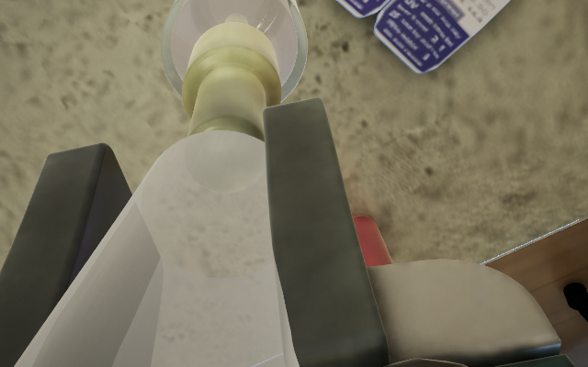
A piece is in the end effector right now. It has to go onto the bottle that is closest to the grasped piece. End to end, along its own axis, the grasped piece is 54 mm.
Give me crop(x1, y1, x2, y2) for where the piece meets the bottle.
crop(50, 7, 410, 367)
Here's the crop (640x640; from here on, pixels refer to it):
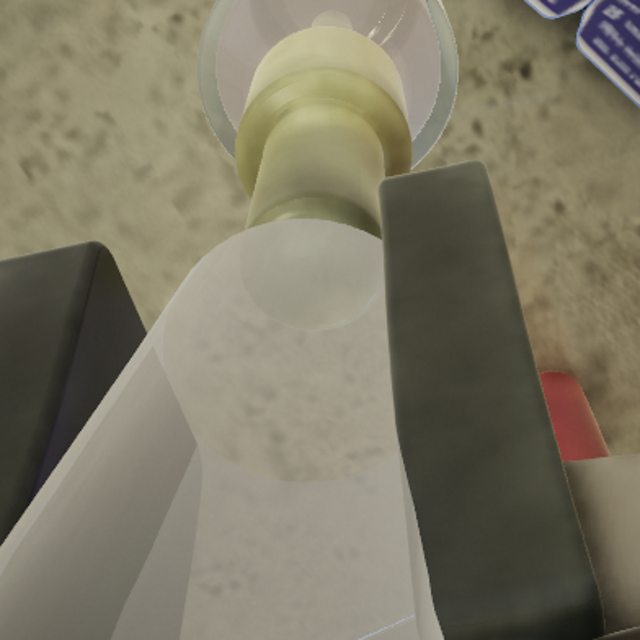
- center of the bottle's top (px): (314, 268)
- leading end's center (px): (305, 355)
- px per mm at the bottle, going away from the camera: 11.4
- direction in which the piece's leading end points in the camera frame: [-0.01, -0.33, 0.95]
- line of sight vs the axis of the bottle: 25°
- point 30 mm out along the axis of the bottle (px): (301, 497)
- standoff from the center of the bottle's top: 7.5 mm
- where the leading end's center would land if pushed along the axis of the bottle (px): (308, 309)
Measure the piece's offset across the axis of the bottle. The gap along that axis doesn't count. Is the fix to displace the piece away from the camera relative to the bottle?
No
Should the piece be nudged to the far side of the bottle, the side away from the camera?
No
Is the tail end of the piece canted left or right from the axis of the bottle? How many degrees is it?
4° left
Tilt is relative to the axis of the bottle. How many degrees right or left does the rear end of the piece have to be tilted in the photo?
4° right.
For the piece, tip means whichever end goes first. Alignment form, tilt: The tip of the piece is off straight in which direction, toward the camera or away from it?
The tip is off straight by 8° away from the camera.
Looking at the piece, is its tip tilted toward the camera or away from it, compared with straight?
away
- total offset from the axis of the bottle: 3.7 mm
